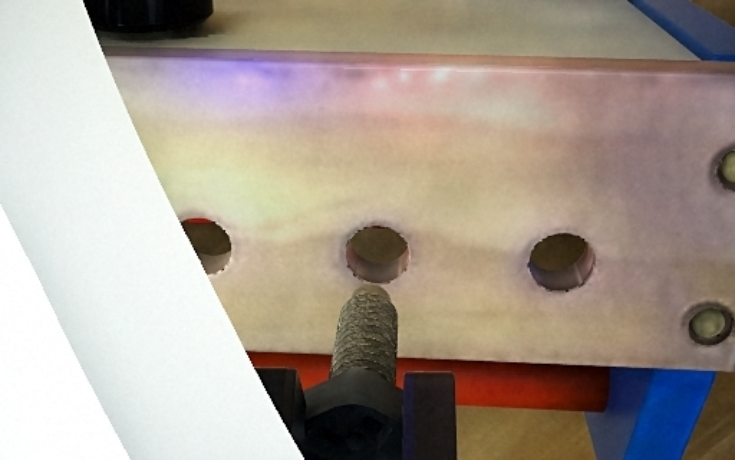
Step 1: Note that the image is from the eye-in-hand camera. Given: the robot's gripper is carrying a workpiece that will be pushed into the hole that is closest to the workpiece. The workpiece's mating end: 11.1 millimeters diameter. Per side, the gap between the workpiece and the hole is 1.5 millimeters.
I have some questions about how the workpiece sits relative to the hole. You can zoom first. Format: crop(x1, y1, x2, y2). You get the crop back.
crop(260, 150, 570, 460)
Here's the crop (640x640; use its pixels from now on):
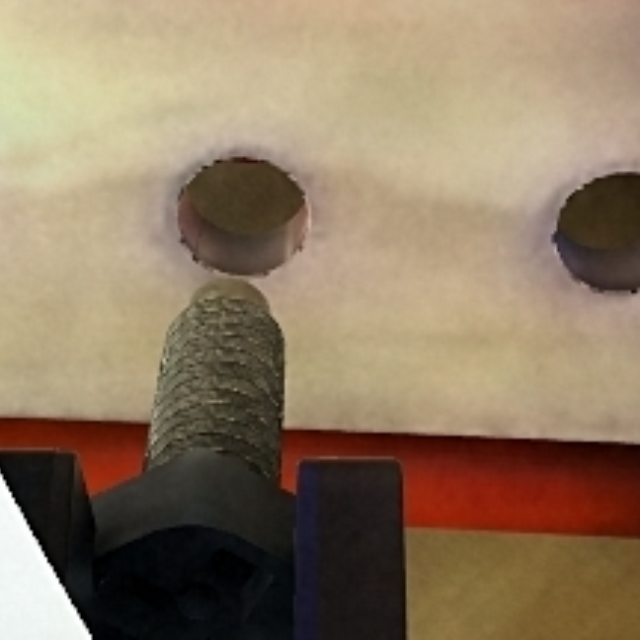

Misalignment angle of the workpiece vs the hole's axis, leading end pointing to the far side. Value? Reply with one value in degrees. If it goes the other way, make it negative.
2

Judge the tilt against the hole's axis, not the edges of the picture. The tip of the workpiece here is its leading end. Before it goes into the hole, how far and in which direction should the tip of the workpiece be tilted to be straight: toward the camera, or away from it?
2° toward the camera
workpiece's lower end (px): (228, 313)
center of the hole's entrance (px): (242, 218)
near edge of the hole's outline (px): (250, 159)
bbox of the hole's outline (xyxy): [177, 159, 307, 276]
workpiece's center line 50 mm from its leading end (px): (197, 628)
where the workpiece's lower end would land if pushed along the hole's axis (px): (240, 215)
